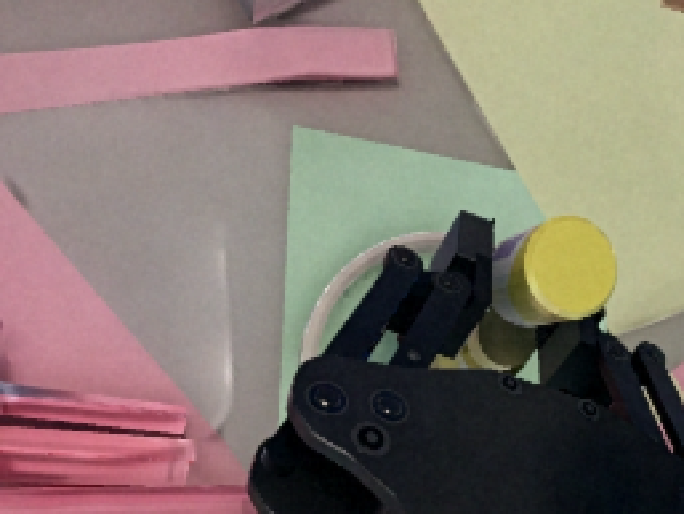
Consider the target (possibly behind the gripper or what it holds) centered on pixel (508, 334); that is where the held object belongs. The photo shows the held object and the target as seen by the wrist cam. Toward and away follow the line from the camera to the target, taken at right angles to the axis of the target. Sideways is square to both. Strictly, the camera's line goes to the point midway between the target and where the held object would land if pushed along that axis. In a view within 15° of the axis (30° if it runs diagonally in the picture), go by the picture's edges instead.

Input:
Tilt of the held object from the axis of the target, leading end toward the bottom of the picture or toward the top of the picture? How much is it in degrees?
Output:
6° up
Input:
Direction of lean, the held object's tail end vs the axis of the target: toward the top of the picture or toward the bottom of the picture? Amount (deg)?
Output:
6° down
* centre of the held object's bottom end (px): [527, 280]
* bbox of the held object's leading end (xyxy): [483, 234, 568, 326]
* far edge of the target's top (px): [534, 320]
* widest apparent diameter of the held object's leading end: 93 px
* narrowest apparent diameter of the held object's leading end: 84 px
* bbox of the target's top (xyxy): [477, 303, 538, 367]
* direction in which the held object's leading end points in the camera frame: [-0.42, 0.11, 0.90]
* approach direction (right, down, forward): [-0.37, 0.20, 0.91]
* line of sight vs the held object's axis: 24°
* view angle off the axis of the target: 21°
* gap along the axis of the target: 0.028 m
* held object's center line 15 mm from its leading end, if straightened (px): [552, 264]
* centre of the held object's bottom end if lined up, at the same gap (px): [548, 315]
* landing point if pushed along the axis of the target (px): [489, 303]
